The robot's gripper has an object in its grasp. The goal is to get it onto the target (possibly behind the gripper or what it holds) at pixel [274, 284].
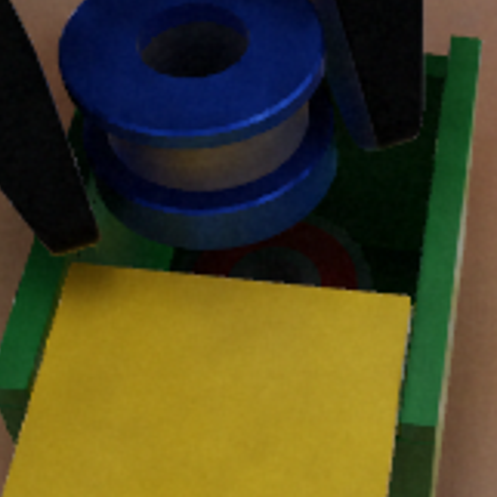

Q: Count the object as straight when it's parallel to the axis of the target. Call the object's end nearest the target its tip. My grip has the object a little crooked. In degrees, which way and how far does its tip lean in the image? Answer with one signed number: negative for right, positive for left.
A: -2°
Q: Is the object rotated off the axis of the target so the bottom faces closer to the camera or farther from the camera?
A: closer
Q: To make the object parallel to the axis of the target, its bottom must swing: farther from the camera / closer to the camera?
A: farther
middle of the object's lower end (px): (218, 160)
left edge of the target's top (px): (172, 296)
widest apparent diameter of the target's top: 201 px
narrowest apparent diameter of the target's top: 159 px
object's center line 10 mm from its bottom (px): (201, 76)
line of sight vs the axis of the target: 33°
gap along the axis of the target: 21 mm
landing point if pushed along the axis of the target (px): (238, 293)
